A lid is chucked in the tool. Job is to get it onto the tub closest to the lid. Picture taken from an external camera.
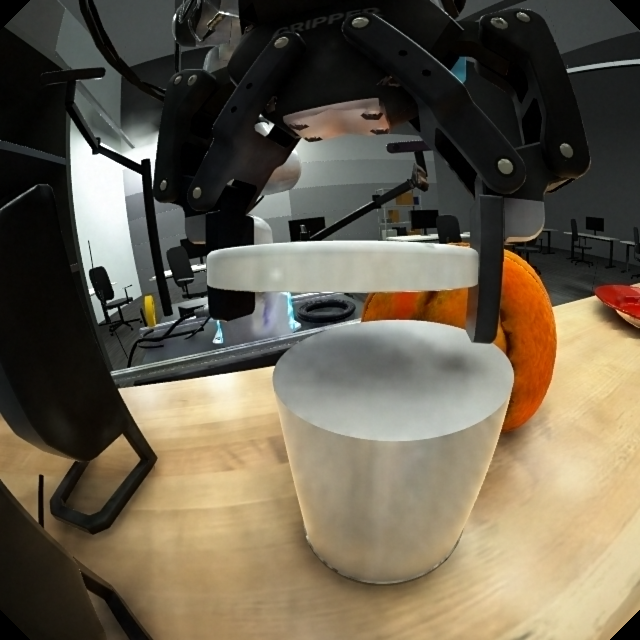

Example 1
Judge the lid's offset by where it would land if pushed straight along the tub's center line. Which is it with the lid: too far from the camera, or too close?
Too far from the camera, 7.1 mm.
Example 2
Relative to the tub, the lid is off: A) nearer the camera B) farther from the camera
B
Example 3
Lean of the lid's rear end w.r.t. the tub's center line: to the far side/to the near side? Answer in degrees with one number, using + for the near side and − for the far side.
-7
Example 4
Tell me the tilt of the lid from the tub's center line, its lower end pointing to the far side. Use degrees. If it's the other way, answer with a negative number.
-7
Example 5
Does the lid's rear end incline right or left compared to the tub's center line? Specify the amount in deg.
3° right
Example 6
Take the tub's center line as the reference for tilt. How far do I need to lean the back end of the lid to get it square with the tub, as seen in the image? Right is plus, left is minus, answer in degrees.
-3°
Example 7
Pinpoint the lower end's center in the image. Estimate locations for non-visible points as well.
[342, 277]
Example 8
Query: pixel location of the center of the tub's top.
[393, 359]
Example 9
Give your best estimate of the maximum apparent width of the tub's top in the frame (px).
241
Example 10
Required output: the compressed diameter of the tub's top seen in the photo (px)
121
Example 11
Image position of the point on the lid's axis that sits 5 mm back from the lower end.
[342, 260]
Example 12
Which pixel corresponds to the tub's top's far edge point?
[385, 319]
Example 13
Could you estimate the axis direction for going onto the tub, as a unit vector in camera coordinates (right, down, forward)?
[0.10, 0.94, 0.32]
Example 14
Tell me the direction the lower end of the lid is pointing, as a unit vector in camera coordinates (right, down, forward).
[0.02, 0.98, 0.21]
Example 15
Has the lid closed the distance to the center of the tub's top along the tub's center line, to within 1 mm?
no
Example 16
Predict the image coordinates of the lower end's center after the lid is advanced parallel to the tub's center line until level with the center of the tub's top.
[347, 351]
